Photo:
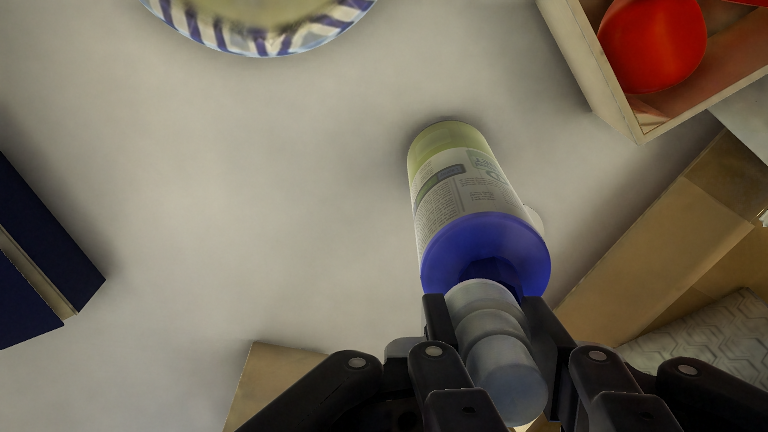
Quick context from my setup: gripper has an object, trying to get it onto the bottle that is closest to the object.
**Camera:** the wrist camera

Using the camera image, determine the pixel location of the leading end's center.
(477, 317)
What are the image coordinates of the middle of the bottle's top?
(494, 303)
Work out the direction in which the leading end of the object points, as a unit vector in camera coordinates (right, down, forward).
[0.00, -0.21, 0.98]
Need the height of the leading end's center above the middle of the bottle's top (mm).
11.9
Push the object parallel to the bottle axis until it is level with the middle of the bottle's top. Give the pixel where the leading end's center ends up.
(471, 296)
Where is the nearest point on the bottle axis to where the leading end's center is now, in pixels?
(501, 324)
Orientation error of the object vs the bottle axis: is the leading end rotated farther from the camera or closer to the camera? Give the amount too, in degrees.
14° farther
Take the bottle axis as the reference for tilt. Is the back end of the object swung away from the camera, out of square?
No
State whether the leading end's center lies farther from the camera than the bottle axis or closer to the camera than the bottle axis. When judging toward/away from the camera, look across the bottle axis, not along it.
Closer
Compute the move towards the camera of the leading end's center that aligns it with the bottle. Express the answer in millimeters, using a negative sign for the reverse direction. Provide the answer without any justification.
-5.4
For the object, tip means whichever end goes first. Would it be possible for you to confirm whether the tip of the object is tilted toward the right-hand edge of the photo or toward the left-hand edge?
It is tilted toward the left-hand edge.
